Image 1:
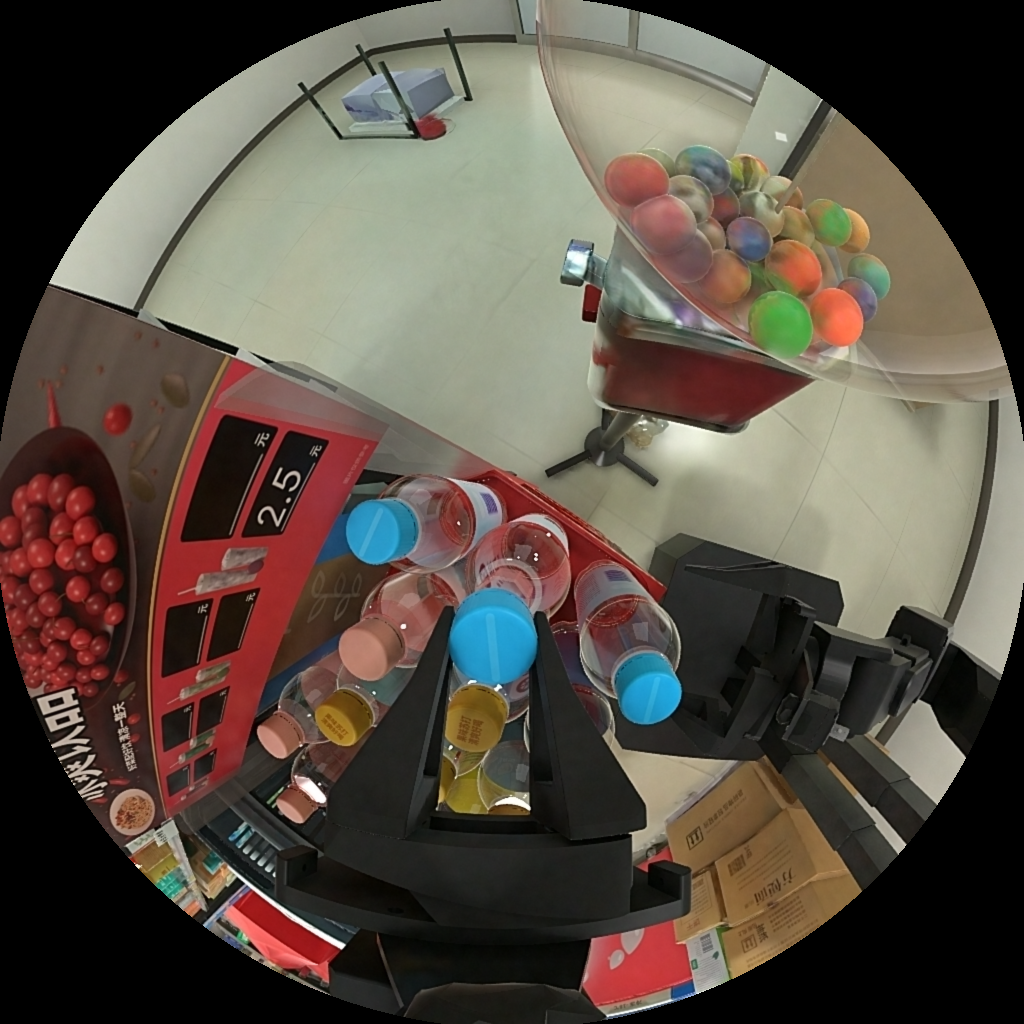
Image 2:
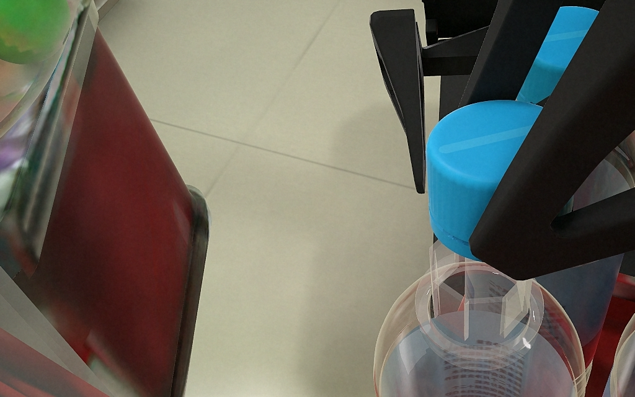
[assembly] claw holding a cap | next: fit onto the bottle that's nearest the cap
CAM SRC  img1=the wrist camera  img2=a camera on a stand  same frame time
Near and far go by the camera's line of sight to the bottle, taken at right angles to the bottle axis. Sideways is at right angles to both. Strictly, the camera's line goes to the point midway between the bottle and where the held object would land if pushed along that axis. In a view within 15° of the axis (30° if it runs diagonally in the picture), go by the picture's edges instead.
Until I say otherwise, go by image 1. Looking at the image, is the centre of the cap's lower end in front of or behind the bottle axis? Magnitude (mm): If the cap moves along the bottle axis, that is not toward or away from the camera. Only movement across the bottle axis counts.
Behind, 3.5 mm
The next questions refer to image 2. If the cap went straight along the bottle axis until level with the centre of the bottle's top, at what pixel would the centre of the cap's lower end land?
(496, 257)
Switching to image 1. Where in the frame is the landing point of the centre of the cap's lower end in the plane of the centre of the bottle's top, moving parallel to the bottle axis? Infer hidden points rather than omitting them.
(501, 612)
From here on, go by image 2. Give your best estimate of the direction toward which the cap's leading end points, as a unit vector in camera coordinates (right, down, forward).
[0.15, 0.76, 0.63]
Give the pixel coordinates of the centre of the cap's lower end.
(499, 214)
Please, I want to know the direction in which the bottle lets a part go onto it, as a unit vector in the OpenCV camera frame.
[0.15, 0.62, 0.77]
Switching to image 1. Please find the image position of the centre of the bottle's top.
(501, 603)
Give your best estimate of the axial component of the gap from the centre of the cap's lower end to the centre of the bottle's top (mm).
16.6 mm
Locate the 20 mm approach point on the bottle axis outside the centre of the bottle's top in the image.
(491, 619)
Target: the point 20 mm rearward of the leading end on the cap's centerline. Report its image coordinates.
(493, 648)
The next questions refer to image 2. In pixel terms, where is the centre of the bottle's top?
(479, 260)
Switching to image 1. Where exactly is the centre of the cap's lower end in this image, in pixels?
(493, 625)
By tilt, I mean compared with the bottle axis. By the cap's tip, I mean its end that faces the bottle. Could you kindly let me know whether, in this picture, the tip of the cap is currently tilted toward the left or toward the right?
The tip is tilted toward the left.
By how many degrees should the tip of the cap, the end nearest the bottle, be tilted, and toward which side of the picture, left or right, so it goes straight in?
10° to the right
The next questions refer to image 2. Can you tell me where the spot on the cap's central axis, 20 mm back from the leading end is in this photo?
(499, 138)
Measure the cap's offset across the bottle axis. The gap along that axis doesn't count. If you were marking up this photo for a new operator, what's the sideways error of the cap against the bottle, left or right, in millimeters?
Right, 3.8 mm
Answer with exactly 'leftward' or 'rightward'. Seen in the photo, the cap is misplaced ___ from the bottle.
rightward
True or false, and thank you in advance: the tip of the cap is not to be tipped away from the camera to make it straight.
False
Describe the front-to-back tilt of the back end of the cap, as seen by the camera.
Leaning away from the camera
